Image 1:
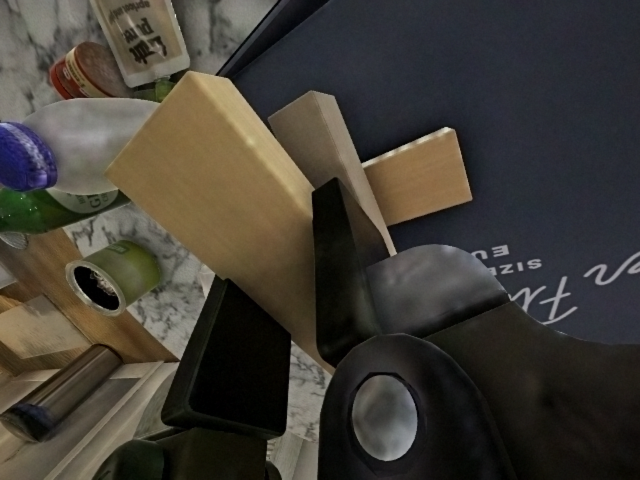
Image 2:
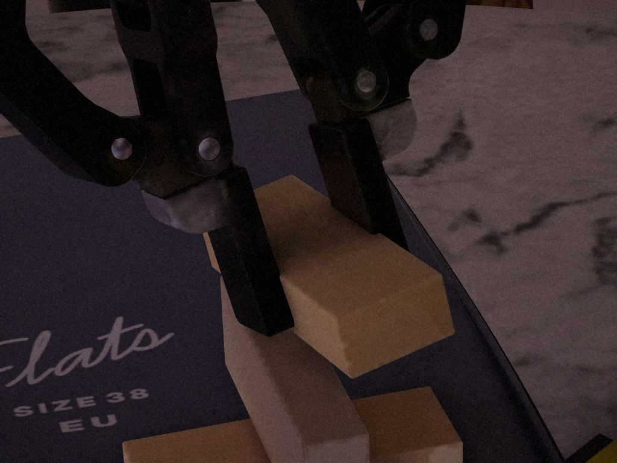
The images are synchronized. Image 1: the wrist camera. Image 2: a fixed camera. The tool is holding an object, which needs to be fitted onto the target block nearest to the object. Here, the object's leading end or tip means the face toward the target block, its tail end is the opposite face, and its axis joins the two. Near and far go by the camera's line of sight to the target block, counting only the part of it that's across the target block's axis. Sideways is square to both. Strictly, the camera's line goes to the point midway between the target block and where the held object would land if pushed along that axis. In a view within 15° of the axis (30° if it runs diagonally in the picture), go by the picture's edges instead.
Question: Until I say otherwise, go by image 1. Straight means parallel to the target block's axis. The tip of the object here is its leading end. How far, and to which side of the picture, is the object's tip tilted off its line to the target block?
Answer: 12° to the left
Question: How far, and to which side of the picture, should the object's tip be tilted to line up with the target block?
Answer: 12° to the right
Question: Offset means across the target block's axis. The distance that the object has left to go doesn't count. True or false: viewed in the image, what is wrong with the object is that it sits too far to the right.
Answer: False
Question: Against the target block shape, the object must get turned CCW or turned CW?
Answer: CW
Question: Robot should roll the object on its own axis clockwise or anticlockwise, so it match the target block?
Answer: clockwise
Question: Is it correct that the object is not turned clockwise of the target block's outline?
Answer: Yes
